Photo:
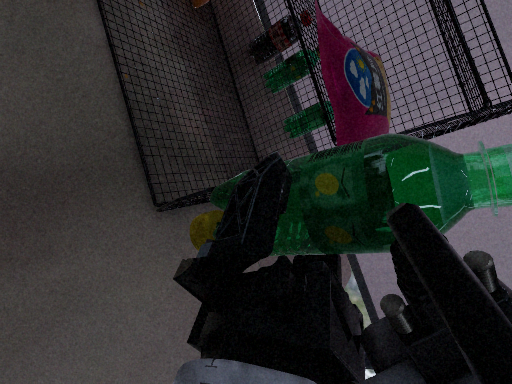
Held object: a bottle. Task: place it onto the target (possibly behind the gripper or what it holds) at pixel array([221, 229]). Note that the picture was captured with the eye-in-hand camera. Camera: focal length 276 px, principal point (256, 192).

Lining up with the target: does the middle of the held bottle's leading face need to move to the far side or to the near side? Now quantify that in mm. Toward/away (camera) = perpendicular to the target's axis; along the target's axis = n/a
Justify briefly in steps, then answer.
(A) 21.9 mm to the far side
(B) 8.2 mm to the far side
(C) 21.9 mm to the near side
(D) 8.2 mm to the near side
Leading end at (233, 216), target at (221, 229)
Gap along the axis ≈ 6.7 mm
Pushed straight on, it lands at (226, 218)
Its miss has a component of 7.7 px to the far side
Scale that way ≈ 0.94 px/mm
Offset = 7.7 / 0.94 = 8.2 mm
So: D

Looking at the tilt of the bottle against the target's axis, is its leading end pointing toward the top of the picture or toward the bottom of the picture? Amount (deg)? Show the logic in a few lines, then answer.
Leading end at (233, 216)
50 mm back along its center line: (294, 207)
If it were straight, that would be at (293, 197)
The difference has a component of 9.6 px toward the bottom of the picture
At about 1.63 px/mm, that's 9.6 / 1.63 = 5.9 mm
Its tail end leans asin(5.9 / 50) = 7° that way, so its leading end points toward the top of the picture
So: up, 7°
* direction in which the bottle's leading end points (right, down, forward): [-0.80, 0.16, 0.58]
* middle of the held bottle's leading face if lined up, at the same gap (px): (228, 227)
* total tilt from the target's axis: 7°
